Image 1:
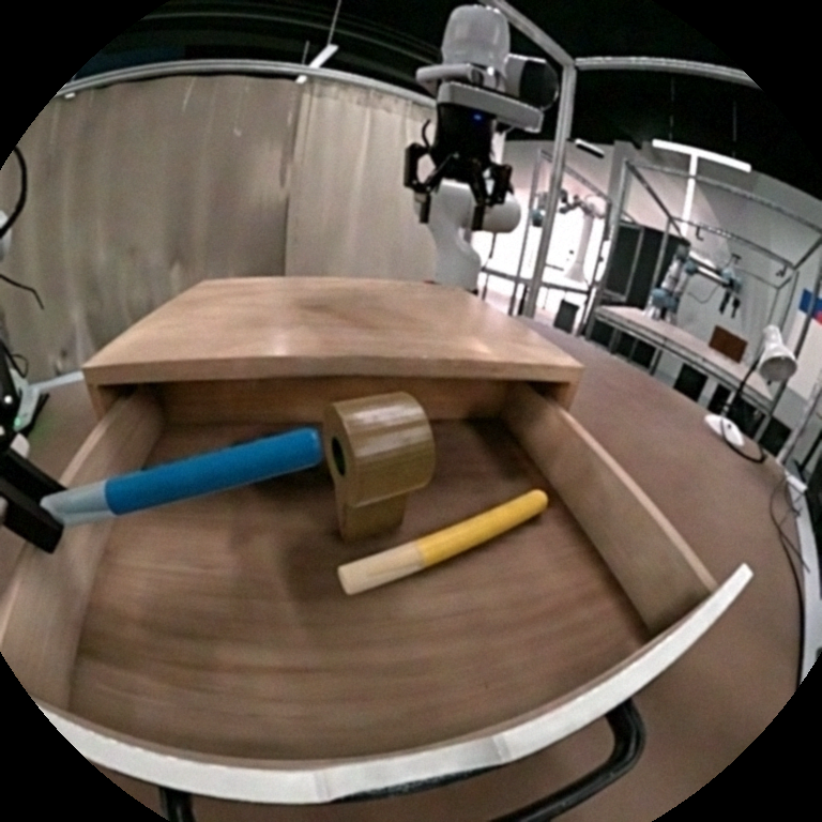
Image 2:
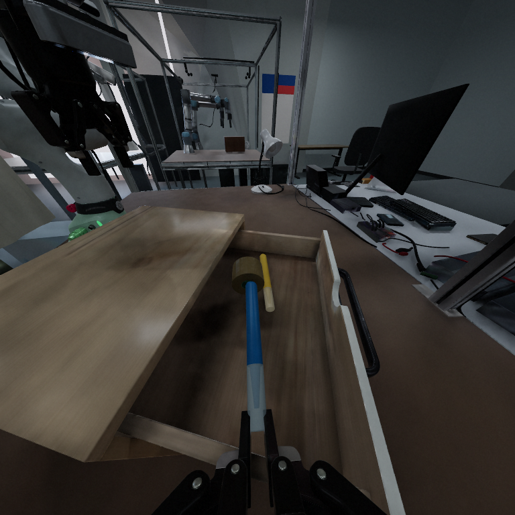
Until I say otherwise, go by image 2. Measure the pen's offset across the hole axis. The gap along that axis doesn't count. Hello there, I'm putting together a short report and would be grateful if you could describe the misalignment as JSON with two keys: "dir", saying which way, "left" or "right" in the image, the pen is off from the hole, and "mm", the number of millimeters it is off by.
{"dir": "right", "mm": 3.9}
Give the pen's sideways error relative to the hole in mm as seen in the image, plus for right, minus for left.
+3.9 mm
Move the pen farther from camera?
Yes
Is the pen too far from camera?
No
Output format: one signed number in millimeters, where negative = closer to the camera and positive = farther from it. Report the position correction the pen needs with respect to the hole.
12.2
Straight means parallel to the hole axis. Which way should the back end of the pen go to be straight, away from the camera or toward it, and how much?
Toward the camera, 5 degrees.
